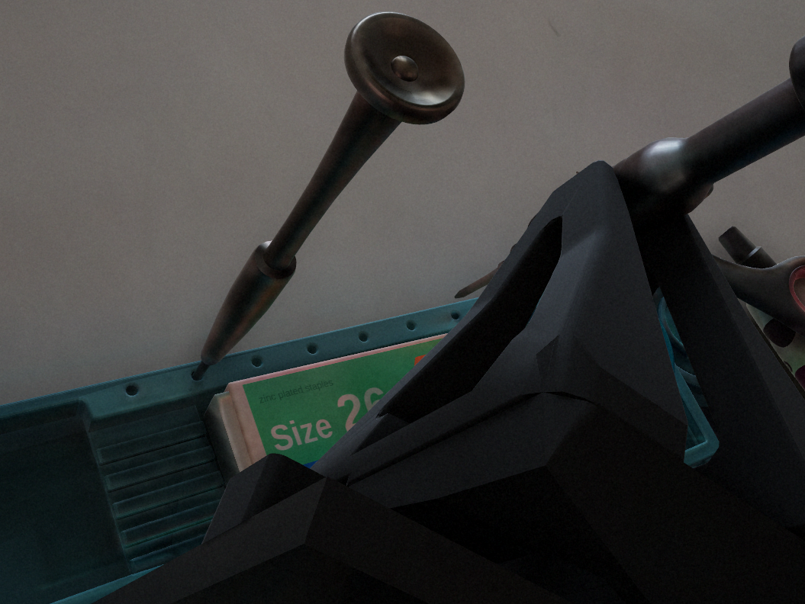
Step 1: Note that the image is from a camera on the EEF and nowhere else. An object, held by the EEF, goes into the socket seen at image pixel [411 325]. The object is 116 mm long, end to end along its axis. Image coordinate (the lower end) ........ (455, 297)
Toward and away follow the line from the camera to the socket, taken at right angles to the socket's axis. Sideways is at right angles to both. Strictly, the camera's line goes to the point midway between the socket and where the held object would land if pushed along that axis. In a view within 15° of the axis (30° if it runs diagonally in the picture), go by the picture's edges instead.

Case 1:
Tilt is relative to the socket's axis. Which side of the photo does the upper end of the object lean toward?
The right.
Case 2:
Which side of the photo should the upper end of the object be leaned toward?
The left.
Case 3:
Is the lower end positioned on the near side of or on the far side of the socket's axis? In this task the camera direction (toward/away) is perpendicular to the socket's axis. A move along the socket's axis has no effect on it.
Near side
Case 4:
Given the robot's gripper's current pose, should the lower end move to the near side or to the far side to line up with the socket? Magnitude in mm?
Far side, 7.2 mm
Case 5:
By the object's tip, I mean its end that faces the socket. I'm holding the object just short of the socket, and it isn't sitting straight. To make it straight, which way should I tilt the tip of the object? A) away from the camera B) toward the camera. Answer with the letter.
B
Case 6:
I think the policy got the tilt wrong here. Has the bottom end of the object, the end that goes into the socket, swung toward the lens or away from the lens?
away
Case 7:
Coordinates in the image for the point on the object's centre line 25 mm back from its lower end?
(514, 264)
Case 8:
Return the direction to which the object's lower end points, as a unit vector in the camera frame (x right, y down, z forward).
[-0.56, 0.32, 0.76]
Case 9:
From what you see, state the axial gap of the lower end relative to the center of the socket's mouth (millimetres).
30.8 mm
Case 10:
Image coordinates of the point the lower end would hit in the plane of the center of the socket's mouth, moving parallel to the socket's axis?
(409, 352)
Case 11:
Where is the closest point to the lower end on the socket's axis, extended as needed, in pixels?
(456, 269)
